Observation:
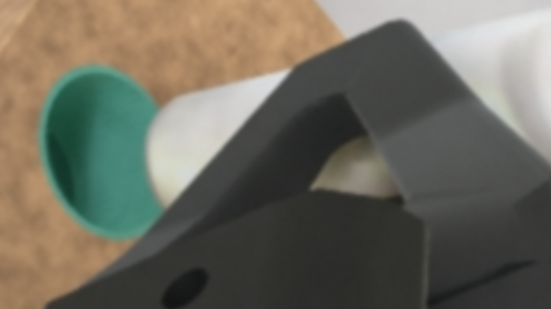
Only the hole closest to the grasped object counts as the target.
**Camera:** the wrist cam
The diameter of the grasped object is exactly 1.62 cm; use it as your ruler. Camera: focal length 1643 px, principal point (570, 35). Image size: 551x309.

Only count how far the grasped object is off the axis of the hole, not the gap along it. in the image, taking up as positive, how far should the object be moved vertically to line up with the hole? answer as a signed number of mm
+4.1 mm
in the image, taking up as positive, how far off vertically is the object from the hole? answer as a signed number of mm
-4.1 mm
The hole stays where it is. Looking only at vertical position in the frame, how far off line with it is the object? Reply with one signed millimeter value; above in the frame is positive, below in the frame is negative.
-4.1 mm
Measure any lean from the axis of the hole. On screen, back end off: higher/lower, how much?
Lower, 4.0°
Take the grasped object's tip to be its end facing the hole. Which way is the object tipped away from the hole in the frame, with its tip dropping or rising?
rising
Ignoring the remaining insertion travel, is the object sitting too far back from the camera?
Yes.
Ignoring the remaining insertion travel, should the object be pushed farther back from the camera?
No.
